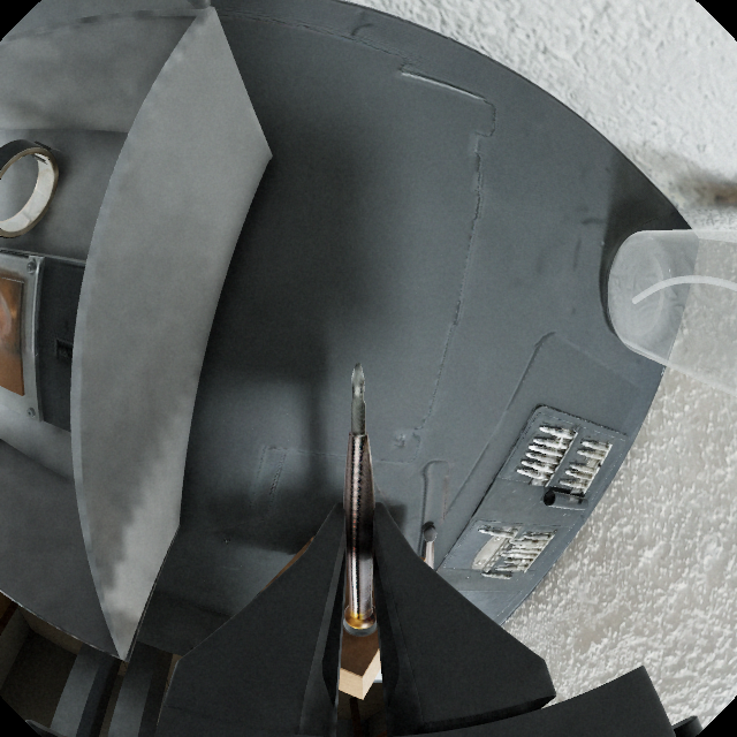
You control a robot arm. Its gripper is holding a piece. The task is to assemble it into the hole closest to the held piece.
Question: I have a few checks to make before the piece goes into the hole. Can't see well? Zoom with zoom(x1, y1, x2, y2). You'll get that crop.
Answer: zoom(300, 540, 420, 660)
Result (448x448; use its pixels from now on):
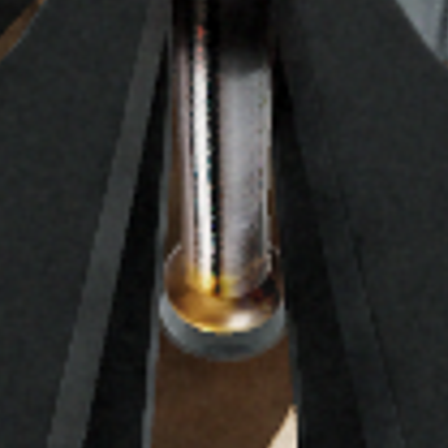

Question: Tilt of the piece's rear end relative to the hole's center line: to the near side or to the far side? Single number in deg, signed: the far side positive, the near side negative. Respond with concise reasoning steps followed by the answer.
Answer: If it were straight, the piece would be seen about 32° from end-on
It's seen about 32° from end-on
Its rear end leans 32 - 32 = 0°
Final answer: 0

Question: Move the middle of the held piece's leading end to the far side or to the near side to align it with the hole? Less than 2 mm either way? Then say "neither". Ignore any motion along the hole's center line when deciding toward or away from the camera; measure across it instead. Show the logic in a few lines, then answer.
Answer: Leading end at (226, 289), hole at (224, 305)
Gap along the axis ≈ 6.0 mm
Pushed straight in, it lands at (226, 315)
Its miss has a component of 10.4 px to the near side
Scale that way ≈ 6.88 px/mm
Offset = 10.4 / 6.88 = 1.5 mm
Final answer: neither
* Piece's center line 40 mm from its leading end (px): (222, 63)
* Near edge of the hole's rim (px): (225, 356)
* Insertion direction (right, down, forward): [-0.01, 0.96, 0.28]
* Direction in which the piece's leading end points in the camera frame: [-0.01, 0.96, 0.27]
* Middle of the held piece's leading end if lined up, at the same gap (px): (224, 279)
